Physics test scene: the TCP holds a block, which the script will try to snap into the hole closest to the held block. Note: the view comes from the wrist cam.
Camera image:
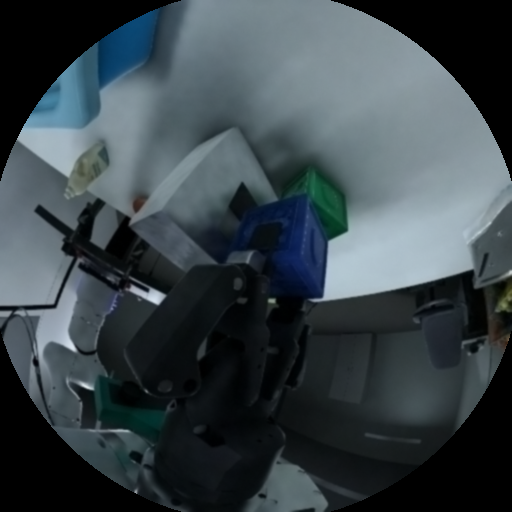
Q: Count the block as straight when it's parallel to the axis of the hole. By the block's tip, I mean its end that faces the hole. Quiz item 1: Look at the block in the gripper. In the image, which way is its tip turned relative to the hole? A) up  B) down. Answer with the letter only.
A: B
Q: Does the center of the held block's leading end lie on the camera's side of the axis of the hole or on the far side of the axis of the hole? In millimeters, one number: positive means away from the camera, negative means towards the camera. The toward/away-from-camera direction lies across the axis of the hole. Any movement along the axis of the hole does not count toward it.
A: -6.6
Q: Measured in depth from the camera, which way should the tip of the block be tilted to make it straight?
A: Toward the camera
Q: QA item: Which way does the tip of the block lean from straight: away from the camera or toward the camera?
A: The tip leans 4° away from the camera.
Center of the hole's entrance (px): (248, 224)
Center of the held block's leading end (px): (253, 255)
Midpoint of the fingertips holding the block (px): (287, 244)
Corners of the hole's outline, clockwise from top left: (242, 180), (268, 222), (254, 268), (217, 227)
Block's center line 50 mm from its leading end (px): (313, 249)
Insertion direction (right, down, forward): [-0.85, 0.03, 0.52]
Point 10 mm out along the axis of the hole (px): (258, 222)
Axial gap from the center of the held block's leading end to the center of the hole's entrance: 7.0 mm
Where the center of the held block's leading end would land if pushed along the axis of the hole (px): (246, 256)
